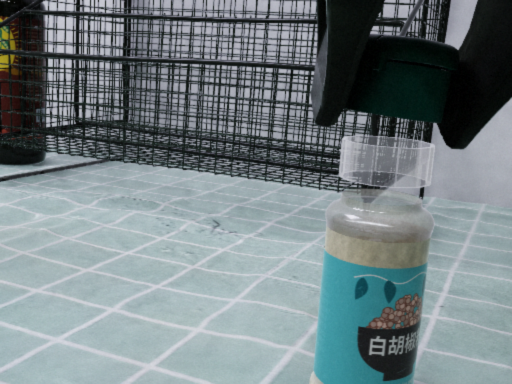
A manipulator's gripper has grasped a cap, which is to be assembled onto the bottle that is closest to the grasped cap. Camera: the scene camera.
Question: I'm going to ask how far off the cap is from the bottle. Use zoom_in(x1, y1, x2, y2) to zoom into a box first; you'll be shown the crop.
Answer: zoom_in(300, 0, 480, 180)
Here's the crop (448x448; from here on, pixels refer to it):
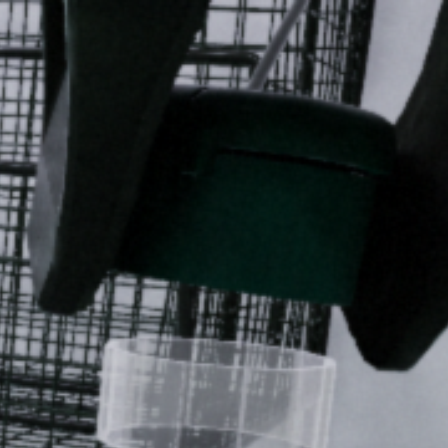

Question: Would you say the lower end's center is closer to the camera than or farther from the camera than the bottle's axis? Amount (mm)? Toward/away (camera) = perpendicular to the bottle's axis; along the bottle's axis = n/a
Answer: Can't tell exactly from this view: somewhere between 5 mm closer and 8 mm farther. A closer look or another angle would help.

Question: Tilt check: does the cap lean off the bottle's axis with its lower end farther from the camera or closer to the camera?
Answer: closer

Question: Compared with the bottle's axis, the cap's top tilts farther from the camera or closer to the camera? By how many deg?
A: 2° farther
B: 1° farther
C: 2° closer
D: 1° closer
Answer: A

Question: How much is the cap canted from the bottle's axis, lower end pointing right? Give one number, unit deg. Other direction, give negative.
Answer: -5

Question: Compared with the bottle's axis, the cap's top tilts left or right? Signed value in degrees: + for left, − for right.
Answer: -5
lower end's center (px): [225, 286]
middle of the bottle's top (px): [218, 352]
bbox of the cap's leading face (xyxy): [103, 267, 351, 307]
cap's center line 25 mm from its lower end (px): [260, 98]
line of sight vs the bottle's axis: 84°
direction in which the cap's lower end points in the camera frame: [-0.15, 0.97, 0.18]
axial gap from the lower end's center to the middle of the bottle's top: 9 mm
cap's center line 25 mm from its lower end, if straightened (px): [245, 96]
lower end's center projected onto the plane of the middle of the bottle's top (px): [218, 352]
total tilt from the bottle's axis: 5°
